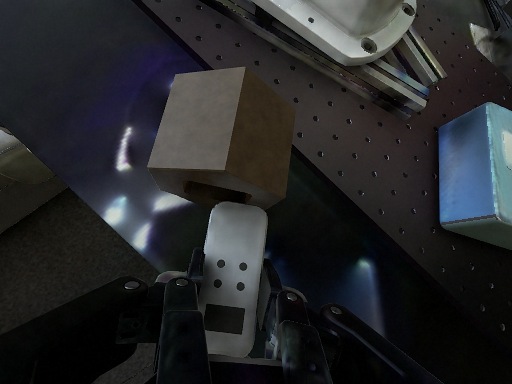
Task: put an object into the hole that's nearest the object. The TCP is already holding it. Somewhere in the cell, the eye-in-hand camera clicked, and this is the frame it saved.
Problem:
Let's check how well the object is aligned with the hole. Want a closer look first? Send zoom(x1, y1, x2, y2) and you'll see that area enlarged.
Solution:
zoom(100, 100, 340, 340)
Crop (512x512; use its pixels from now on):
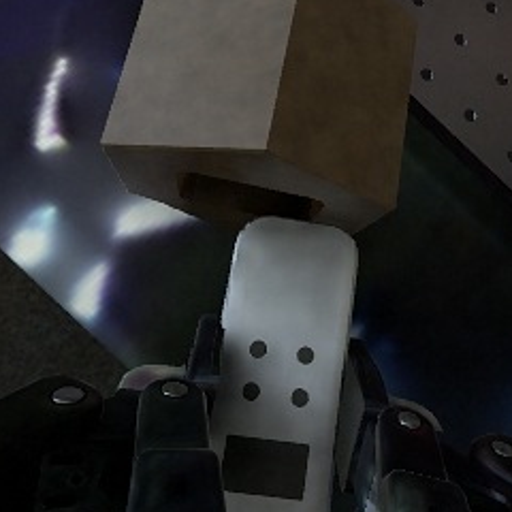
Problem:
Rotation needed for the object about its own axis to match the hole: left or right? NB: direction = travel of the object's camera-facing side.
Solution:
right
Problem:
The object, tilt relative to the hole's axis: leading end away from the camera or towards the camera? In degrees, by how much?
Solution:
away, 2 degrees
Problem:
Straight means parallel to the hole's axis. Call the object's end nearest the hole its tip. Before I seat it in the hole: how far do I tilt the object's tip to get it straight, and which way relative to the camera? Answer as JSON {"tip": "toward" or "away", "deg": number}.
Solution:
{"tip": "toward", "deg": 2}
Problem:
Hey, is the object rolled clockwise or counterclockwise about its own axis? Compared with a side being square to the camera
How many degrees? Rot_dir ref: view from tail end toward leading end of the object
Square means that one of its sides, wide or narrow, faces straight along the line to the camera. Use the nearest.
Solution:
0 degrees
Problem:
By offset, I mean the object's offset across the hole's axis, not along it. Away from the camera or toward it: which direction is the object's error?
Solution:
Away from the camera.
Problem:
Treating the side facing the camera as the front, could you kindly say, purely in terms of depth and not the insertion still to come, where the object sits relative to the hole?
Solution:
Behind it
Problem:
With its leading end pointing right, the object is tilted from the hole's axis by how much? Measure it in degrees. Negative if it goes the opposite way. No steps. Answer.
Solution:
-1
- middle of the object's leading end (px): (300, 228)
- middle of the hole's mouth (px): (248, 200)
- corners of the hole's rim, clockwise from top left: (174, 168), (328, 201), (305, 225), (180, 199)
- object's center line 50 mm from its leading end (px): (273, 407)
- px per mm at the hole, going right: 3.7
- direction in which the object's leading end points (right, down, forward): [0.13, -0.94, 0.31]
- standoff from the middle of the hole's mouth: 0.20 cm
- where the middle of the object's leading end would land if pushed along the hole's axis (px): (301, 222)
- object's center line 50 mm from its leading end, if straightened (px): (269, 406)
